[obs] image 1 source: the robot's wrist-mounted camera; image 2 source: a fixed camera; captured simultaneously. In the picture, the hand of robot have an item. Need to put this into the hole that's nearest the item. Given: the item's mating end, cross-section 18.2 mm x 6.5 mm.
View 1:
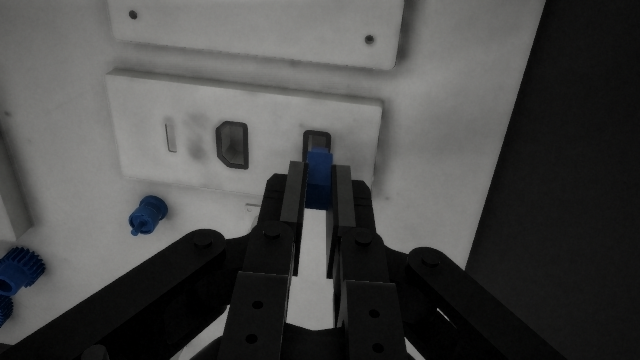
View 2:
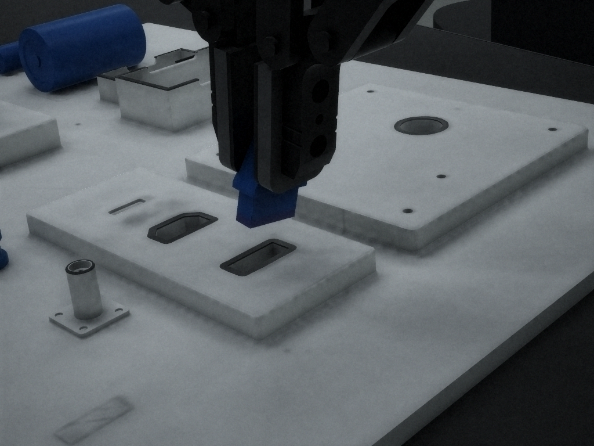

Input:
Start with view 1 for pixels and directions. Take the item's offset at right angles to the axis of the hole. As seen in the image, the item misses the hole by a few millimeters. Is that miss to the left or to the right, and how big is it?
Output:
To the right, 2.2 mm

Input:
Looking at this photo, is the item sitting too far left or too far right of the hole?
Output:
It's sitting too far right.

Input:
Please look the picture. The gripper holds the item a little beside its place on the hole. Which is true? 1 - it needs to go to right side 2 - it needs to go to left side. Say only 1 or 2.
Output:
2

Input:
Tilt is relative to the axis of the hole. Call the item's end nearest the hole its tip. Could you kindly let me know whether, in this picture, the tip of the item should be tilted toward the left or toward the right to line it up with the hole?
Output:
The tip should be tilted toward the right.

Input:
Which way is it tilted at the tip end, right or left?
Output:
left

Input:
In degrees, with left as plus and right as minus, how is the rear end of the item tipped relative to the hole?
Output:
-6°

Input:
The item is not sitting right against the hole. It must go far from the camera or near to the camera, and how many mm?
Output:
Far from the camera, by 2.4 mm.

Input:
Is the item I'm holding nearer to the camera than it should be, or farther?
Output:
It's nearer than it should be.

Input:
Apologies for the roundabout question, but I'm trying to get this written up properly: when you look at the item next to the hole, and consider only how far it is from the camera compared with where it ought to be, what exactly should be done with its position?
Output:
Move it farther from the camera

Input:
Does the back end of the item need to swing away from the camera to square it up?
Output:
Yes

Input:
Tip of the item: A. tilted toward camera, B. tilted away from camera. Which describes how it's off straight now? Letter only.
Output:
B
